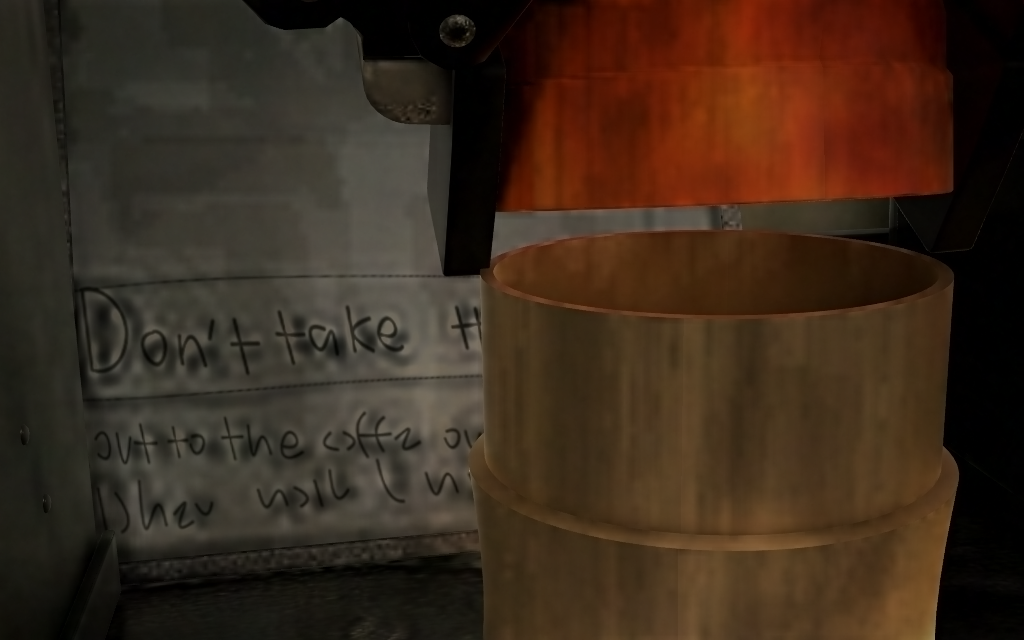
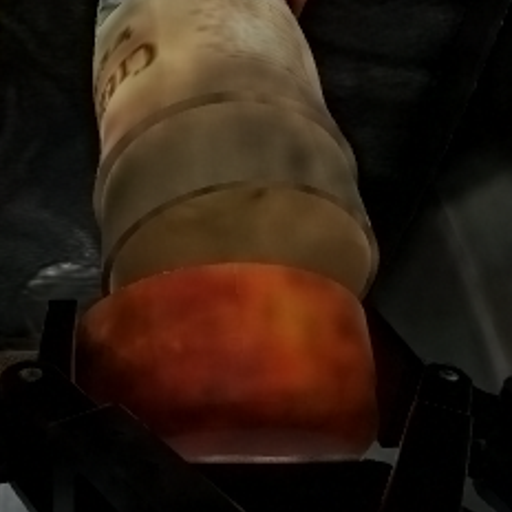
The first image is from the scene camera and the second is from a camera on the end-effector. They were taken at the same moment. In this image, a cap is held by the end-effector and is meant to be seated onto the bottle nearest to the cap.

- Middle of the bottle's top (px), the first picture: (710, 265)
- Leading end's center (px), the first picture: (705, 201)
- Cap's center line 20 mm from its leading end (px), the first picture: (702, 75)
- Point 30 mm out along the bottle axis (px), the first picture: (714, 60)
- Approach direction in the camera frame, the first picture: [0.02, 0.97, 0.23]
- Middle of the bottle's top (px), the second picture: (242, 284)
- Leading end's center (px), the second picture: (219, 342)
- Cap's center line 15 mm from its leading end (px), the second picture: (223, 397)
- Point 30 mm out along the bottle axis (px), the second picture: (257, 391)
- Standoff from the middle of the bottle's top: 7.5 mm
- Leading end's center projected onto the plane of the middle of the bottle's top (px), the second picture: (217, 318)
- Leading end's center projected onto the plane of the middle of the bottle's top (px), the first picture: (704, 248)
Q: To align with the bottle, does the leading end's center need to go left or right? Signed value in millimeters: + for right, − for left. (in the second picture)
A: 7.5
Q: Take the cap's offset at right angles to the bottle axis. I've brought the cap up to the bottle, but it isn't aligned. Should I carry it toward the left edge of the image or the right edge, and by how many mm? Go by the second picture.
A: The right edge, 7.5 mm
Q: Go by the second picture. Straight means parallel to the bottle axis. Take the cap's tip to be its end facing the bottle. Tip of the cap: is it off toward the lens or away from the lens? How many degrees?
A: Toward the lens, 7°
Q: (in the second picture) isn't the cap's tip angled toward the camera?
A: yes
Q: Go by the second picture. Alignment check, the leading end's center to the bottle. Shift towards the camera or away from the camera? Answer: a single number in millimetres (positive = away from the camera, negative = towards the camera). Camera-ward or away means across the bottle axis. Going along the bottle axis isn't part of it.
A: -12.9
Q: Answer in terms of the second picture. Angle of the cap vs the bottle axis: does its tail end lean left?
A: Yes
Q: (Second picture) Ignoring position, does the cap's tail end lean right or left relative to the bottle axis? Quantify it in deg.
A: 2 degrees left
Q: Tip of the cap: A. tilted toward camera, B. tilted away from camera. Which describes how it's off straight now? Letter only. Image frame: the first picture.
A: A
